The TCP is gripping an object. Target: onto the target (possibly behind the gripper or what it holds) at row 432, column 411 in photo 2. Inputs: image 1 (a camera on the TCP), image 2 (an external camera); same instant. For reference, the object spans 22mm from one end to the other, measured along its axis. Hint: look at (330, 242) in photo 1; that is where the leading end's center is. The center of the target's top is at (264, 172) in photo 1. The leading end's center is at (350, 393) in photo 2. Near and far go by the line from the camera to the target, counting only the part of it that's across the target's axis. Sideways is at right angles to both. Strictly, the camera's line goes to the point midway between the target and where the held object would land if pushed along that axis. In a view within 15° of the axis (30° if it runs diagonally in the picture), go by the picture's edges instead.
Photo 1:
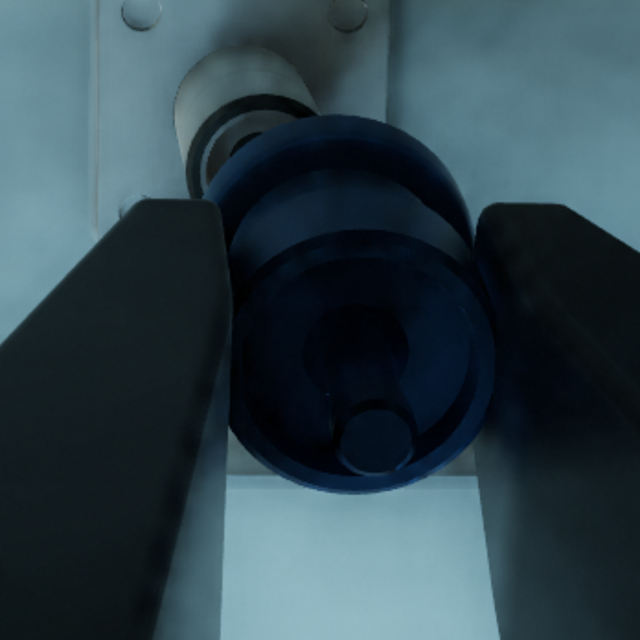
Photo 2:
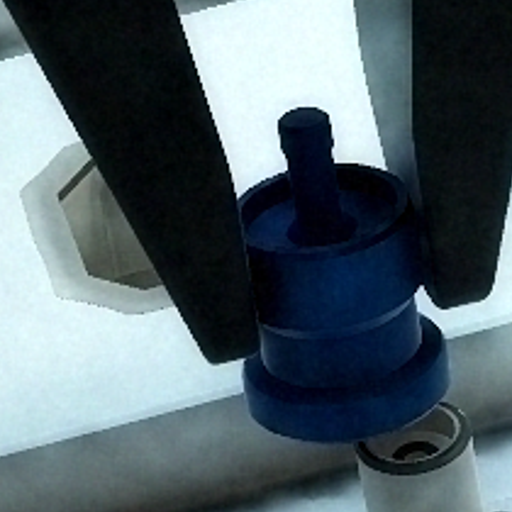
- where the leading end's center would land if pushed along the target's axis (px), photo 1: (325, 231)
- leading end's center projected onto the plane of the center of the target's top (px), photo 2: (354, 418)
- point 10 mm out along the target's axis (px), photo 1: (282, 220)
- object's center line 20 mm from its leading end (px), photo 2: (307, 147)

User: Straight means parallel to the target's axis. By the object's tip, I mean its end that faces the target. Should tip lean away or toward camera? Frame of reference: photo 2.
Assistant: away

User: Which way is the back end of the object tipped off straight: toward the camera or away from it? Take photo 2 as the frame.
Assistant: The back end is tipped away from the camera.
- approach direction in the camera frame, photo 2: [0.09, 0.74, 0.67]
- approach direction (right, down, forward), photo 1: [-0.03, -0.18, 0.98]
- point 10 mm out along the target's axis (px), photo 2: (392, 320)
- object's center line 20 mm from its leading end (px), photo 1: (370, 416)
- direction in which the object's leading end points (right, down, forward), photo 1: [-0.01, -0.30, 0.95]
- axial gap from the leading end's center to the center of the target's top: 2.3 mm

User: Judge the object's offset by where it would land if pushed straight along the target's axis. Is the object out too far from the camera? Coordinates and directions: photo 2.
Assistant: Yes

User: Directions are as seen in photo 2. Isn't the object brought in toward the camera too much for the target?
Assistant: No

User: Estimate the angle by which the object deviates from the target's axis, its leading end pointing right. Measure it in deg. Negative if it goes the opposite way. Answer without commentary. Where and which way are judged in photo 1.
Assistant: 4

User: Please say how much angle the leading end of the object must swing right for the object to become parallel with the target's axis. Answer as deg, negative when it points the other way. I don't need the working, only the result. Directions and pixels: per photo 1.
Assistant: -4

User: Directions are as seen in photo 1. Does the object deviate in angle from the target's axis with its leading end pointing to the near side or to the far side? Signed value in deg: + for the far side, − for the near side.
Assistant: -6

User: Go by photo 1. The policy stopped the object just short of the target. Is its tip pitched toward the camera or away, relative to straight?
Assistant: Its tip is pitched toward the camera.
